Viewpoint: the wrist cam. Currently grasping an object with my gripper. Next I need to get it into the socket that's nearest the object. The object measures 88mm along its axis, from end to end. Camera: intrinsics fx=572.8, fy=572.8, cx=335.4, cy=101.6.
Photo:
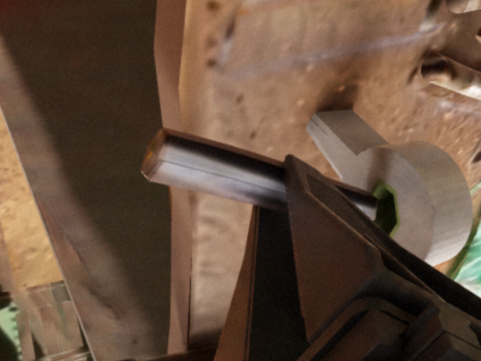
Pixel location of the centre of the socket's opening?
(382, 211)
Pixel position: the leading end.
(368, 212)
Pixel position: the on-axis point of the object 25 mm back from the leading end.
(320, 199)
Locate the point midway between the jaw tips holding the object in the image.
(288, 181)
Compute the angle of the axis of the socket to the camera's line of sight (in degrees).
46
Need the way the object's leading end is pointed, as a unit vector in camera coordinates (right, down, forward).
[0.68, 0.30, 0.67]
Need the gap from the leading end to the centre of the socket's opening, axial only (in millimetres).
2
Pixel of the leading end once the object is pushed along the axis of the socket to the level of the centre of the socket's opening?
(372, 210)
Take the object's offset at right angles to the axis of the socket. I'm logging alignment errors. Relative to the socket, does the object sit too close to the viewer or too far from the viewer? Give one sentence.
It sits too far from the viewer.
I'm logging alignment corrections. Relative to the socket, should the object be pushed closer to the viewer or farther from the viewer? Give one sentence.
It should be pushed closer to the viewer.
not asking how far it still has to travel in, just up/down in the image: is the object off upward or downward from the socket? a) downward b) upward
b
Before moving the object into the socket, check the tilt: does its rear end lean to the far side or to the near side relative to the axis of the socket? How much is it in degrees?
10 degrees to the near side
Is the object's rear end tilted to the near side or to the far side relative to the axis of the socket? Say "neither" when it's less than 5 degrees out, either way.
Near side
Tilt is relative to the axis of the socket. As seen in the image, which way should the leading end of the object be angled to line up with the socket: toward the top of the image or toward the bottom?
top
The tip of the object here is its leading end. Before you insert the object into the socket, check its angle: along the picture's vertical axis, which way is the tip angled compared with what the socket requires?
Down
